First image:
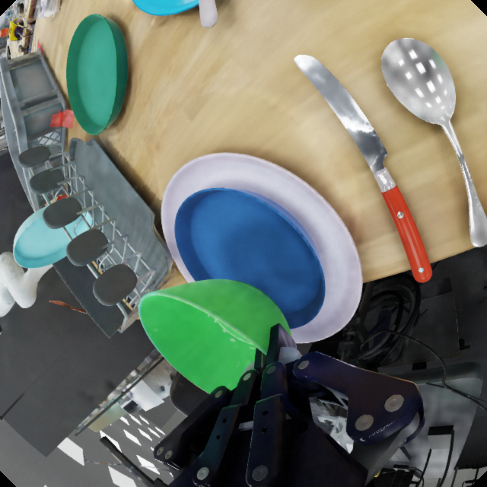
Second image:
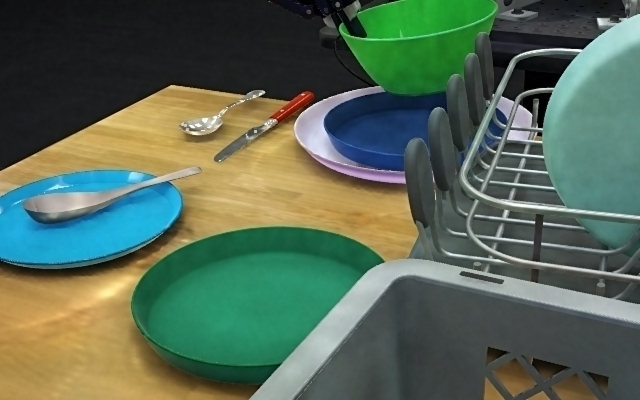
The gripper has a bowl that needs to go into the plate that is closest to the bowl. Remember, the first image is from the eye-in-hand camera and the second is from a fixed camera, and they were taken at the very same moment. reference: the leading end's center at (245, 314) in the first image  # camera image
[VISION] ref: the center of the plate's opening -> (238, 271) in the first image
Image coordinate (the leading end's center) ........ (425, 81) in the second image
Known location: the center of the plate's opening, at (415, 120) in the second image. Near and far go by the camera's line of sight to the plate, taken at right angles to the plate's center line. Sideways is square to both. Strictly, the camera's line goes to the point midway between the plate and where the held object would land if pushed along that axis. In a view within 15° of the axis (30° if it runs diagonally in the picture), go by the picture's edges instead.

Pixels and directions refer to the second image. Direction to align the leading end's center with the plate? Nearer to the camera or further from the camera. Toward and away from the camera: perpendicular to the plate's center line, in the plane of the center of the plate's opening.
Nearer

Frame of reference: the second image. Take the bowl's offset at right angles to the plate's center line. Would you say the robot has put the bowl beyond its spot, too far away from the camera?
Yes

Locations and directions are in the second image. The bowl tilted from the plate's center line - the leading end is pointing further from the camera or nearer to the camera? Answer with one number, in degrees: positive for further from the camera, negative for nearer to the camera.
0

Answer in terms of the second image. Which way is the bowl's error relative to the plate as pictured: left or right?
Right

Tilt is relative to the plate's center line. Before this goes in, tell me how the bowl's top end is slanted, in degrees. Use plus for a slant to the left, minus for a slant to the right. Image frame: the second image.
+7°
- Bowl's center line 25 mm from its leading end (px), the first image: (233, 331)
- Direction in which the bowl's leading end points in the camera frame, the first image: [0.47, -0.46, 0.75]
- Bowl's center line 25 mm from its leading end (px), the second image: (422, 58)
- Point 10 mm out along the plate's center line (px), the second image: (415, 110)
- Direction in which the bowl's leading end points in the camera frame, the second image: [0.16, 0.90, 0.41]
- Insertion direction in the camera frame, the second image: [0.04, 0.90, 0.43]
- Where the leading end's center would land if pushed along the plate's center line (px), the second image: (424, 109)
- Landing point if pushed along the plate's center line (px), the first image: (259, 294)

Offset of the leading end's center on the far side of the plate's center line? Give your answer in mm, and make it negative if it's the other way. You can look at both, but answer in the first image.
+10.5

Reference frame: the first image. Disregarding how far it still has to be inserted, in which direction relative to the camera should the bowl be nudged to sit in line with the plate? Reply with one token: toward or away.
toward

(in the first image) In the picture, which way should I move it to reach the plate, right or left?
left

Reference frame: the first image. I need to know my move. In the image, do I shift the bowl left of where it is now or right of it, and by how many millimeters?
Left of it, 32.9 mm

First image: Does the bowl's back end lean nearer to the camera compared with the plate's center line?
Yes

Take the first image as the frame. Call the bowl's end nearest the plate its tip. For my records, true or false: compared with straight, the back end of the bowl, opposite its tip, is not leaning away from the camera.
True
